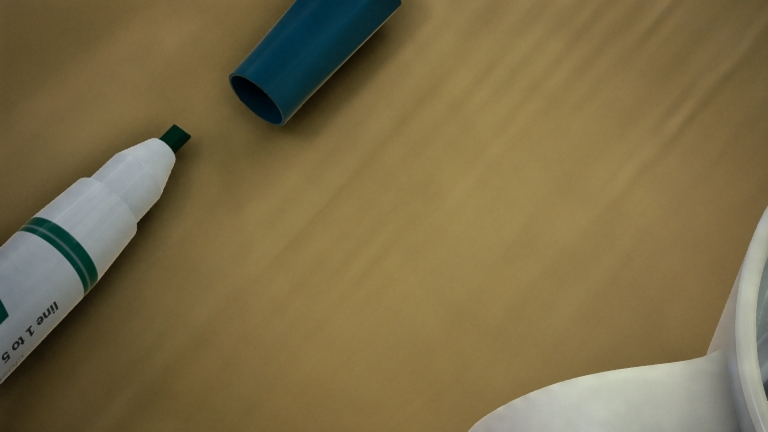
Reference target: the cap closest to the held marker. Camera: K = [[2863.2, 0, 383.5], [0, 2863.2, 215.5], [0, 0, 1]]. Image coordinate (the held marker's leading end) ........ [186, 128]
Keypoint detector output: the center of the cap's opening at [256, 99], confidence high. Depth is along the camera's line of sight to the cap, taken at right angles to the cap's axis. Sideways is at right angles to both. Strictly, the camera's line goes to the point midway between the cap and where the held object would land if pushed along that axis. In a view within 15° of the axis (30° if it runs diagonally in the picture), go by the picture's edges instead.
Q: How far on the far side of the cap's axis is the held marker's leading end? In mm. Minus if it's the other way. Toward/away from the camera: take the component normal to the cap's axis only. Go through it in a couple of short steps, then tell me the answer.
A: Leading end at [186, 128], cap at [256, 99]
Gap along the axis ≈ 11.5 mm
Pushed straight in, it lands at [224, 88]
Its miss has a component of 13.2 px farther from the camera
Scale that way ≈ 1.66 px/mm
Offset = 13.2 / 1.66 = 8.0 mm
Answer: 8.0
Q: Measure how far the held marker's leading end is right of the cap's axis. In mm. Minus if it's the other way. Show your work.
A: Leading end at [186, 128], cap at [256, 99]
Gap along the axis ≈ 11.5 mm
Pushed straight in, it lands at [224, 88]
Its miss has a component of 31.3 px left
Scale that way ≈ 5.09 px/mm
Offset = 31.3 / 5.09 = 6.1 mm
Answer: -6.1
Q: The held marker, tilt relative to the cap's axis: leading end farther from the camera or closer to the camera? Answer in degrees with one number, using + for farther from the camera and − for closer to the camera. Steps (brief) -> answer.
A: If it were straight, the held marker would be seen about 72° from end-on
It's seen about 63° from end-on
Its back end leans 72 - 63 = 9° closer to the camera, so its leading end points farther from the camera
Answer: 9
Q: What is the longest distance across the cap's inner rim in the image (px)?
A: 66
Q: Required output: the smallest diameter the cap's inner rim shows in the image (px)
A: 22
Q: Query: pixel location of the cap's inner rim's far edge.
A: [249, 107]
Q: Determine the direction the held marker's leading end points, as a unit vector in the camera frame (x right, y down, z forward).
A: [0.60, -0.65, 0.47]
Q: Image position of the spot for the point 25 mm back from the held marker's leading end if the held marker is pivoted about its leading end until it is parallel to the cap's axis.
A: [102, 218]
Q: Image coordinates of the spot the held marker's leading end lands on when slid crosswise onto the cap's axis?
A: [218, 140]
